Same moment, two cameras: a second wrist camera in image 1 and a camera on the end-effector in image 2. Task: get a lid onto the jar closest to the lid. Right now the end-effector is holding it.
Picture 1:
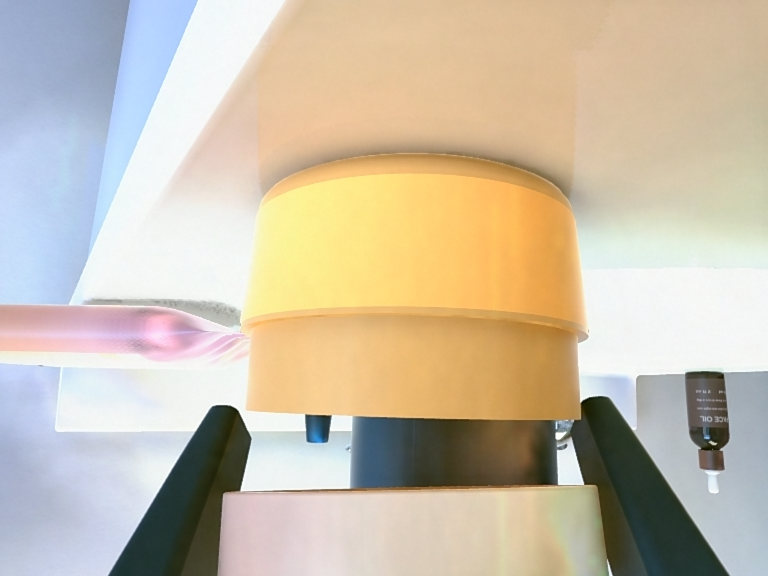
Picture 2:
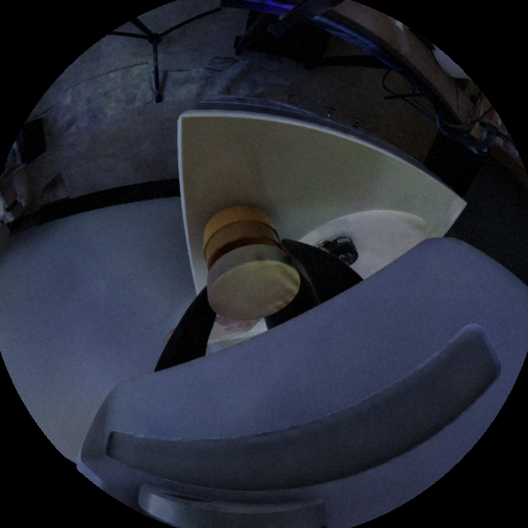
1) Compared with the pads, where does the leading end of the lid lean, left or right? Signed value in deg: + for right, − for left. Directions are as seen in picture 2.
0

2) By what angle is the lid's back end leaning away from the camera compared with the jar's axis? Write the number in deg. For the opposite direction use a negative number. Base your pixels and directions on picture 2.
-8

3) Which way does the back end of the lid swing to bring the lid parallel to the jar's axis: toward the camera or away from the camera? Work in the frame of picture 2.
Away

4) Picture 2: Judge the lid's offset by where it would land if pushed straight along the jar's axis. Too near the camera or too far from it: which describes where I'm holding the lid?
Too far from it.
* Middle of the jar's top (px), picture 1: [410, 413]
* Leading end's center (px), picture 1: [408, 488]
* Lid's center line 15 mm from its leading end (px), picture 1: [410, 570]
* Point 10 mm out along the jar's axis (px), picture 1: [409, 465]
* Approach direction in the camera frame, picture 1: [0.02, -0.98, 0.20]
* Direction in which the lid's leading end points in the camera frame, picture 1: [-0.02, -0.95, 0.33]
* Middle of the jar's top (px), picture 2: [246, 264]
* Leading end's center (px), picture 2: [251, 279]
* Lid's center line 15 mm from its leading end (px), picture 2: [255, 294]
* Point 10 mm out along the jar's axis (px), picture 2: [248, 273]
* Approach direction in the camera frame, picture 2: [-0.26, -0.77, 0.59]
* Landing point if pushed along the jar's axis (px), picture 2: [247, 265]
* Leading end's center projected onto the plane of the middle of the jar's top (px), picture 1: [409, 413]

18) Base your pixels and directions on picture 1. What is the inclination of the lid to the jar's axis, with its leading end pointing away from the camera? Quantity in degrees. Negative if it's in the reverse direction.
7

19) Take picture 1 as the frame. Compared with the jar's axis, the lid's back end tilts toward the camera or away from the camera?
Toward

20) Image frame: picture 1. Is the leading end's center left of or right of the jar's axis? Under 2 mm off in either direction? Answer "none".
none

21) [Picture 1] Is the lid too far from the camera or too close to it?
Too far from the camera, by 3 mm.

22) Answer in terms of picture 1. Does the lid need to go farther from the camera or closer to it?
Closer to the camera, by 3 mm.
